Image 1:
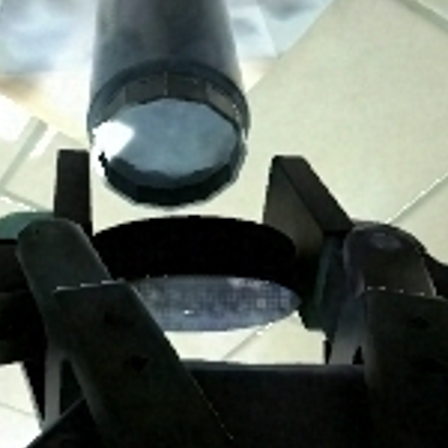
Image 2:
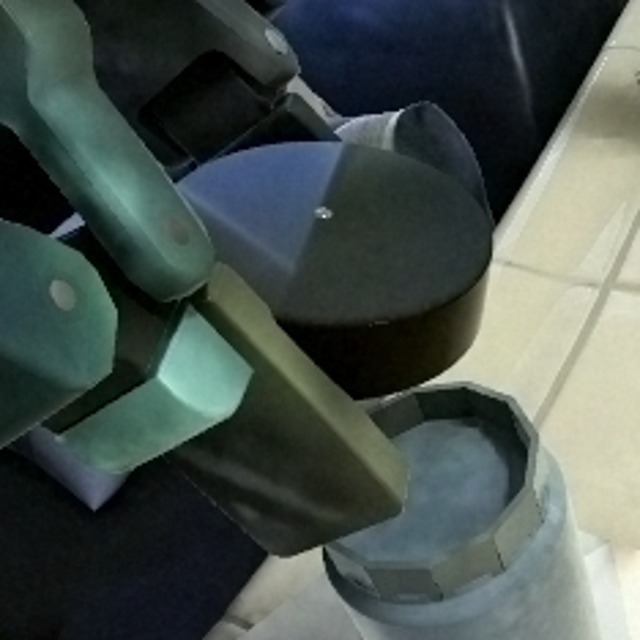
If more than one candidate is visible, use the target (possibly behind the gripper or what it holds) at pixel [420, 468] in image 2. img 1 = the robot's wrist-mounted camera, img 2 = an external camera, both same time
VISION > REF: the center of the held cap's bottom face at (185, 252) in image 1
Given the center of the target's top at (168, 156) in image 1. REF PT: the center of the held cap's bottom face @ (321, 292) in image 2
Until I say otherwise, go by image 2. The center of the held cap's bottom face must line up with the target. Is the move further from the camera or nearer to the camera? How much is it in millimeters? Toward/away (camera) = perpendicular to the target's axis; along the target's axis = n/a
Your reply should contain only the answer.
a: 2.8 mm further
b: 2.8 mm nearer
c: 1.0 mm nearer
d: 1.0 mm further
b
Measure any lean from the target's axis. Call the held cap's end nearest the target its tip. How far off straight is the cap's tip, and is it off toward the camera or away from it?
7°, away from the camera
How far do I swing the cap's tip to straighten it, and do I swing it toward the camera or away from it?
7°, toward the camera
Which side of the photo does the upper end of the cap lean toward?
The right.
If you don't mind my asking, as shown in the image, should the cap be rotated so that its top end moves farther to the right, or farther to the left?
Its top end should move 23° farther to the left.
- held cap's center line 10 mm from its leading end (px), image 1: (187, 299)
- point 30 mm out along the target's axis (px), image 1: (173, 243)
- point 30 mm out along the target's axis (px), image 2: (353, 324)
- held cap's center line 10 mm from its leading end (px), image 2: (322, 229)
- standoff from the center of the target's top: 35.0 mm
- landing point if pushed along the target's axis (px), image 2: (403, 462)
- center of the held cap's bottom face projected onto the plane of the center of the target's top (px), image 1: (177, 147)
